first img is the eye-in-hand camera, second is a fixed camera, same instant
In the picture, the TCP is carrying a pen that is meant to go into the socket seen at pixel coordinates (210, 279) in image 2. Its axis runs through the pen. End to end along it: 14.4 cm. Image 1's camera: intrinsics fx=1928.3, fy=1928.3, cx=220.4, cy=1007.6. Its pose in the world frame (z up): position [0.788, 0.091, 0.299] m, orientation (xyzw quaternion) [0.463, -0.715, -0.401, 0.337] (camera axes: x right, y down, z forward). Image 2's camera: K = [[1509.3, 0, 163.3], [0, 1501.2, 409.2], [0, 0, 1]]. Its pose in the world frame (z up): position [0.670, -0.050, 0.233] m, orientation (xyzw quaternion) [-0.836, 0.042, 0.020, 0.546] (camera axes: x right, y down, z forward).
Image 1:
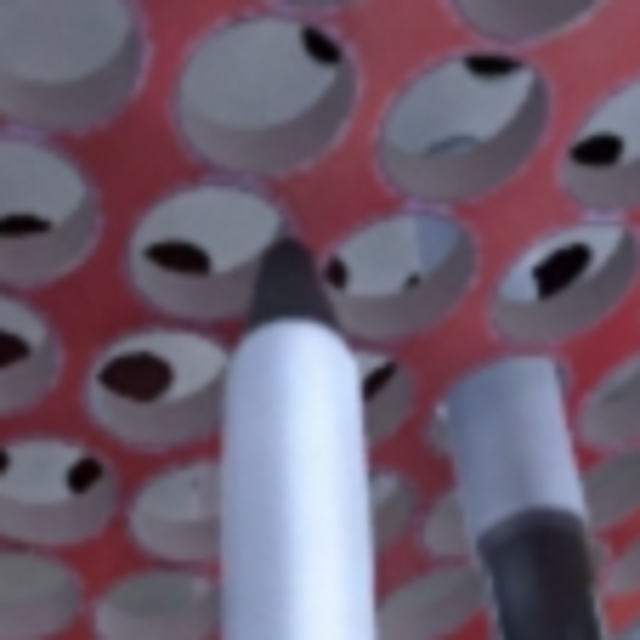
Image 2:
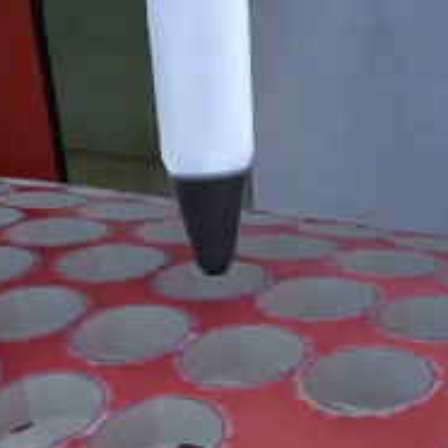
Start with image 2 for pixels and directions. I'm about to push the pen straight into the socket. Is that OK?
No. Tilt the pen's tail end 6 deg toward the camera, pivoting on its leading end. Move the pen 6.4 mm away from the camera. Then guide it straight in.
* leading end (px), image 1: [288, 249]
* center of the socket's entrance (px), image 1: [209, 254]
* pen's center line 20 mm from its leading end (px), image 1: [293, 447]
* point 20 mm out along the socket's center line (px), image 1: [237, 441]
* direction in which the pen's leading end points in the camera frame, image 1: [0.00, -0.90, 0.43]
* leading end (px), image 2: [215, 273]
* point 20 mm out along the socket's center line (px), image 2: [198, 111]
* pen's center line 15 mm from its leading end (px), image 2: [206, 140]
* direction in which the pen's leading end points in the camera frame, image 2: [0.08, 0.95, 0.30]
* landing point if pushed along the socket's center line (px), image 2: [217, 297]
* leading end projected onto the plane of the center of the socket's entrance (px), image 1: [283, 223]
